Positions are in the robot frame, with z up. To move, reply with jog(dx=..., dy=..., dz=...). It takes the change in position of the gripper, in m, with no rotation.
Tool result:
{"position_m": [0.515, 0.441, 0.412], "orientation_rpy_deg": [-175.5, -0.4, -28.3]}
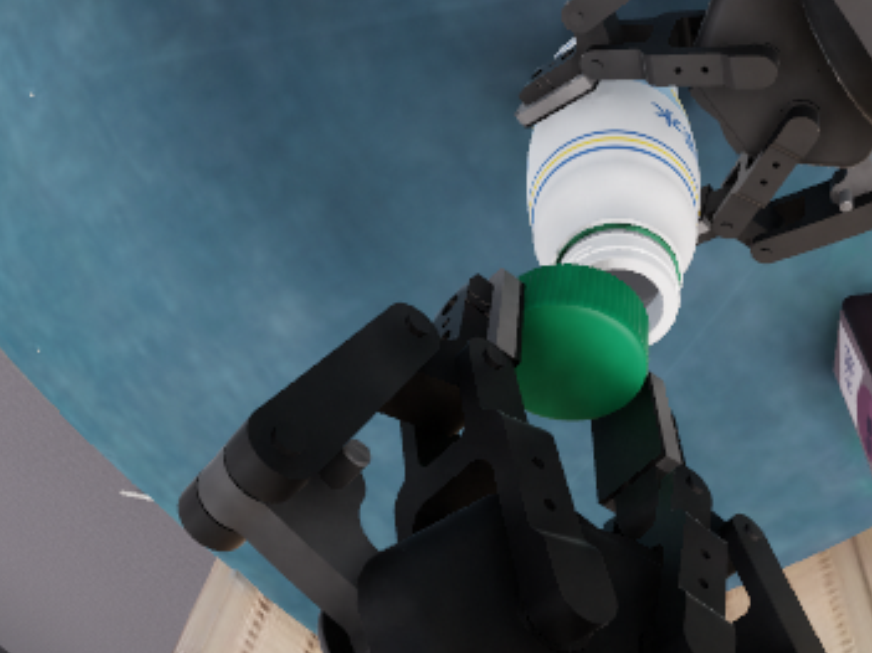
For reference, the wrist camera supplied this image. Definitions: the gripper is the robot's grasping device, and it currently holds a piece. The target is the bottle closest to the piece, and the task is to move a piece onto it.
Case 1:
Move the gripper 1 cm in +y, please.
jog(dx=0.000, dy=0.010, dz=0.000)
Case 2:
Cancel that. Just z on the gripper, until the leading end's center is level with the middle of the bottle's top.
jog(dx=0.000, dy=0.000, dz=-0.012)
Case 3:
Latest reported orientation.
[-175.5, -0.4, -28.3]
